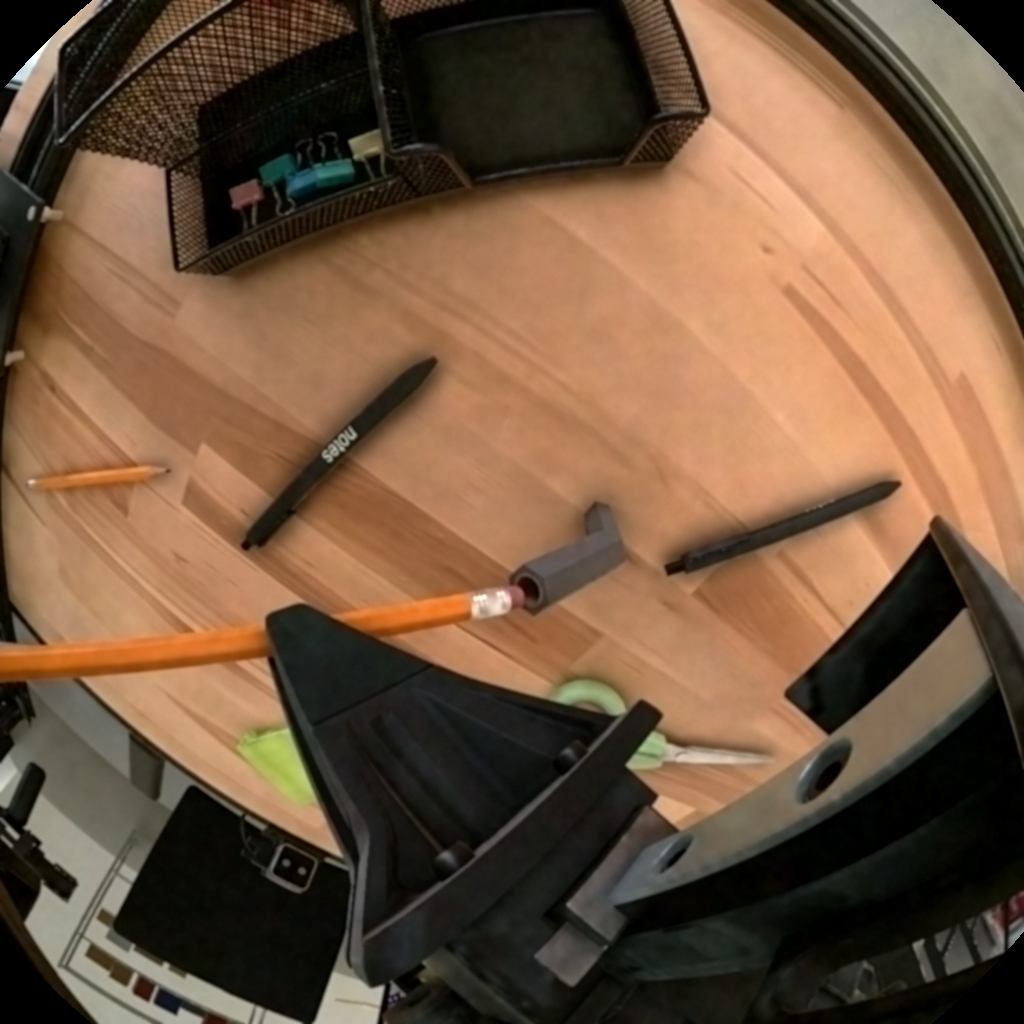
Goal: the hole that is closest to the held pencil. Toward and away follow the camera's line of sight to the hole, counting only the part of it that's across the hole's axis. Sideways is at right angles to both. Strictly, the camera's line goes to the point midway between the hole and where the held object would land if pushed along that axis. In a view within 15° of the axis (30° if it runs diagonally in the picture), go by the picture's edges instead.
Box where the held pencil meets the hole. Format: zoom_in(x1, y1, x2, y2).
zoom_in(430, 550, 560, 680)
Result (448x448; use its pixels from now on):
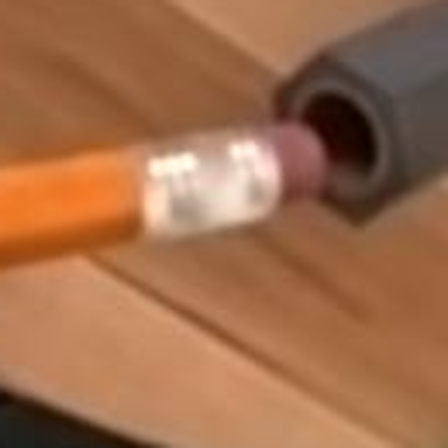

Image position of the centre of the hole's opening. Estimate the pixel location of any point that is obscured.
[337, 139]

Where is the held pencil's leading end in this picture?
[305, 160]

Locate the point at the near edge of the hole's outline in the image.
[372, 122]

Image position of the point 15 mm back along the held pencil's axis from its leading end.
[156, 191]

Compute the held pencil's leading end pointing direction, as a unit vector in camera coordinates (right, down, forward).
[0.81, -0.06, 0.59]

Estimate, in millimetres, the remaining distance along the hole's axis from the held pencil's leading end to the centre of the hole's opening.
4.7 mm

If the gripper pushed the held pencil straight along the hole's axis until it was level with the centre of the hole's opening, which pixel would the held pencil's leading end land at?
[340, 143]

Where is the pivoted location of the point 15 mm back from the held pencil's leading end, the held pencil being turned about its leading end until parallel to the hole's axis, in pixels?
[182, 220]

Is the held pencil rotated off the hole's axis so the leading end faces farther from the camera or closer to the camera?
closer

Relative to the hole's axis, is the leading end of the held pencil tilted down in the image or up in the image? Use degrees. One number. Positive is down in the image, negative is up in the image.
12

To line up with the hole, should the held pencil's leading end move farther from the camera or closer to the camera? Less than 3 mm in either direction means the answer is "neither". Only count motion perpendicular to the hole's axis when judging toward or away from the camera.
neither
